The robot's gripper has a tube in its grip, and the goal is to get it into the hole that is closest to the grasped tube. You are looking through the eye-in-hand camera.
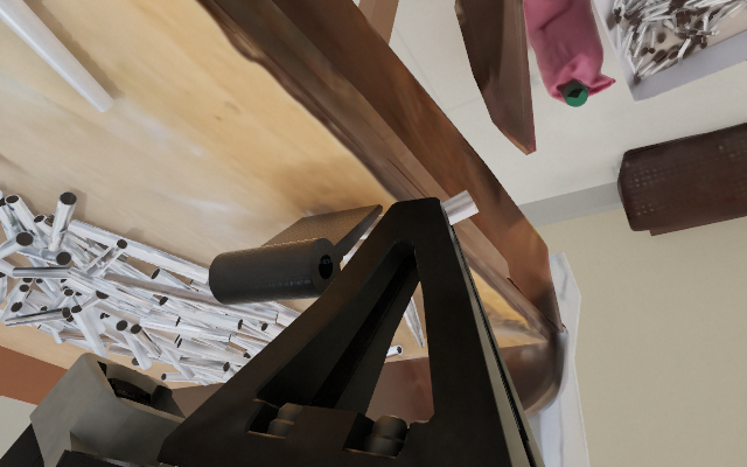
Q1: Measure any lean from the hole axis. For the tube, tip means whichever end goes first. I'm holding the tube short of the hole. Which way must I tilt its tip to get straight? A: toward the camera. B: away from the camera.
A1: B
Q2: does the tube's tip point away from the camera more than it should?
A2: no
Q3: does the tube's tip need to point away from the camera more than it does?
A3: yes
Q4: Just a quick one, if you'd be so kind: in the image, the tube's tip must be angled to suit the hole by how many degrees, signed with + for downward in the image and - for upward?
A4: -19°
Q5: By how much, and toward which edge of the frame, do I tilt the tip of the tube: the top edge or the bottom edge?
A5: 19° toward the top edge
